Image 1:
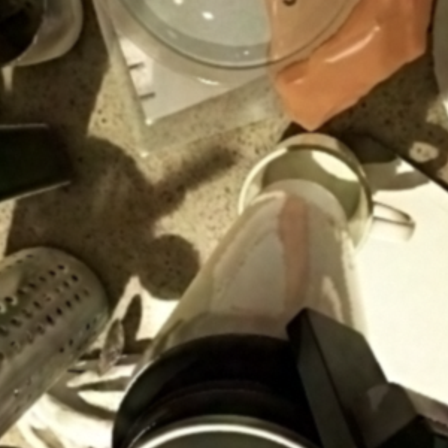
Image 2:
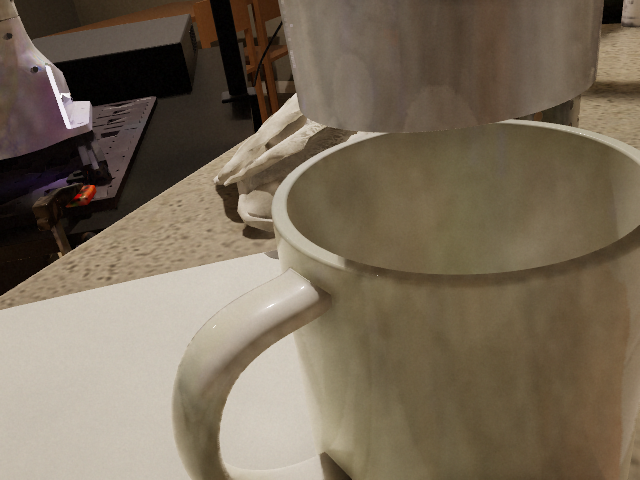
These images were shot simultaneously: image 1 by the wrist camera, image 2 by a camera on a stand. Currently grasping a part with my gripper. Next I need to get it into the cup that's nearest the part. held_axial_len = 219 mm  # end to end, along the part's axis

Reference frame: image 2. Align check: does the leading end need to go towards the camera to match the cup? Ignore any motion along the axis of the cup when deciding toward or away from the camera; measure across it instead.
Yes
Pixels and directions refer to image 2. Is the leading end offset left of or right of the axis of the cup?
Left
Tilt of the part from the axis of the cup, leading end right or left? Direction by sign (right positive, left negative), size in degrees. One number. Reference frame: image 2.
+1
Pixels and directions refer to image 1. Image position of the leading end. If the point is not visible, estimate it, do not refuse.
[294, 232]
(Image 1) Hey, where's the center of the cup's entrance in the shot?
[305, 213]
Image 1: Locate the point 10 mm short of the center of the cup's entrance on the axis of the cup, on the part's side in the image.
[304, 217]
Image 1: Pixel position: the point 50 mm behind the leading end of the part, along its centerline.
[289, 258]
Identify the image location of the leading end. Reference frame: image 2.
[439, 83]
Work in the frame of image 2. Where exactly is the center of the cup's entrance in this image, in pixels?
[456, 179]
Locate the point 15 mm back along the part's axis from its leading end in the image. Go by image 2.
[435, 18]
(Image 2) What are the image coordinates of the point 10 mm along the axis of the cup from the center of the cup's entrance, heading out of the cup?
[456, 140]
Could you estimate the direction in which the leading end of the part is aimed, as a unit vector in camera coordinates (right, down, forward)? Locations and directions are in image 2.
[0.16, 0.87, 0.47]
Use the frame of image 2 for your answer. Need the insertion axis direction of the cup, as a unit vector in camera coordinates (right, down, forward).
[0.13, 0.87, 0.48]
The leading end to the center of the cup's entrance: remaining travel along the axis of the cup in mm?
21.7 mm
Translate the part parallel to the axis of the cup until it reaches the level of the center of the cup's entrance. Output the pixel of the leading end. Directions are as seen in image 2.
[441, 166]
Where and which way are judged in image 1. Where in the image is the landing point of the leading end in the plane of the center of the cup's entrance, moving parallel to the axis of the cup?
[297, 224]
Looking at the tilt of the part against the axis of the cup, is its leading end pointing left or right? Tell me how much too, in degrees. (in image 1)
Left, 1°
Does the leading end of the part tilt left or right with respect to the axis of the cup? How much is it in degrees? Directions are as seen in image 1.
Left, 1°
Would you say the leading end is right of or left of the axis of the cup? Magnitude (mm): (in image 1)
Left, 5.6 mm
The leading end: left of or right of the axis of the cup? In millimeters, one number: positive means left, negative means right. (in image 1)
+5.6
